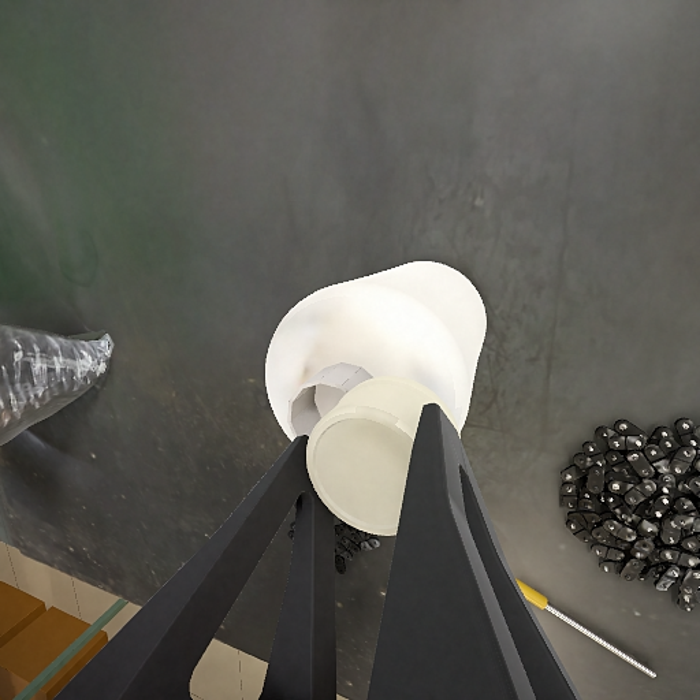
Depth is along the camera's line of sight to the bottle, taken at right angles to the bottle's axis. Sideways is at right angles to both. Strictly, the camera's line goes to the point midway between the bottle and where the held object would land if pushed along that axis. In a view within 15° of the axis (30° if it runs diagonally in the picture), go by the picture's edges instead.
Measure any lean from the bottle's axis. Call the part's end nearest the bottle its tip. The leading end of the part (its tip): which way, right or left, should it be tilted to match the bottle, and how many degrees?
Left, 4°
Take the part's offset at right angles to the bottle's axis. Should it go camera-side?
No.
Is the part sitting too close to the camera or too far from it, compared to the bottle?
Too close
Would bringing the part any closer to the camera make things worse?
Yes
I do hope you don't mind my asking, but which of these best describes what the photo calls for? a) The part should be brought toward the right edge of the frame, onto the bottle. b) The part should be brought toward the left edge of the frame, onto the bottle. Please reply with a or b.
b
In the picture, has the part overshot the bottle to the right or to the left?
It has overshot to the right.
